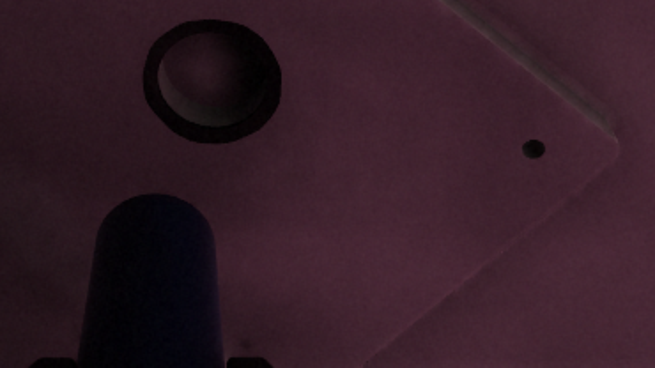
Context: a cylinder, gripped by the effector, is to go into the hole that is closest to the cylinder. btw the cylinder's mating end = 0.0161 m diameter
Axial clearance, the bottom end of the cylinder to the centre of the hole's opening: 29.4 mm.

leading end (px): x=155, y=246
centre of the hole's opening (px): x=211, y=82
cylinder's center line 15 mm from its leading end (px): x=153, y=310
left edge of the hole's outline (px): x=157, y=71
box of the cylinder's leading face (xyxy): [95, 191, 215, 299]
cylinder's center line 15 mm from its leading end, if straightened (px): x=138, y=325
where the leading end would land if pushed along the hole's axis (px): x=179, y=132
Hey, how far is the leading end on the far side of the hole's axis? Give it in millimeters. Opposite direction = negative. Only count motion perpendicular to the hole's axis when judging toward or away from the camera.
10
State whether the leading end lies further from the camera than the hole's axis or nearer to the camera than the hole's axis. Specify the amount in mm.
further, 10 mm
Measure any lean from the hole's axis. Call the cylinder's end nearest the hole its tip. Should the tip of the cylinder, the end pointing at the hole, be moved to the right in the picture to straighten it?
Yes
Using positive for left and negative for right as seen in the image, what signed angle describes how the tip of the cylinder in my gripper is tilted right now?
5.3°
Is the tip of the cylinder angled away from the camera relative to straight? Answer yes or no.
yes
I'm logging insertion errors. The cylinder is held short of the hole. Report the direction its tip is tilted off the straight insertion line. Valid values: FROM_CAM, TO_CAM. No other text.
FROM_CAM
